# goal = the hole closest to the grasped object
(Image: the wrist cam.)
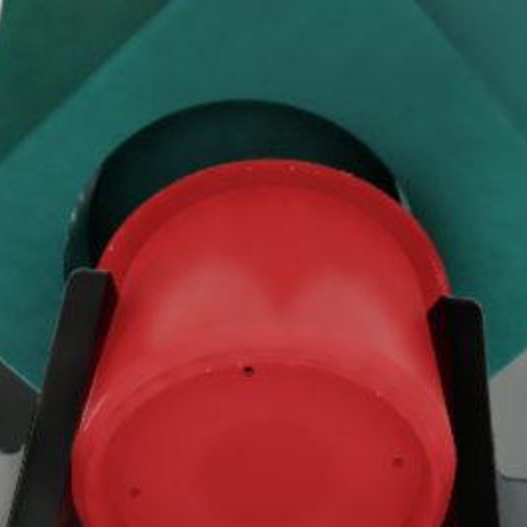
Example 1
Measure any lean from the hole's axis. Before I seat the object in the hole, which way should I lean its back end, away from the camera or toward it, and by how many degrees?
Toward the camera, by 9 degrees.
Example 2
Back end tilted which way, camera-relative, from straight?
Away from the camera.
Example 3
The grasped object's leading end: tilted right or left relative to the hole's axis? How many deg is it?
Right, 1 deg
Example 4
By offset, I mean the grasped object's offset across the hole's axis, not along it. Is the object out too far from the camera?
Yes
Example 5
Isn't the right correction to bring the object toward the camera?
Yes
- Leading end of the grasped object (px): [272, 316]
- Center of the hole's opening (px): [245, 273]
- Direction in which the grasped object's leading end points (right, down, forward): [-0.05, -0.37, 0.93]
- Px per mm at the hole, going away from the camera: 4.4
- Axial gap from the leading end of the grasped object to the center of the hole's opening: 9.5 mm
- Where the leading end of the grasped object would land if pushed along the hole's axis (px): [272, 294]
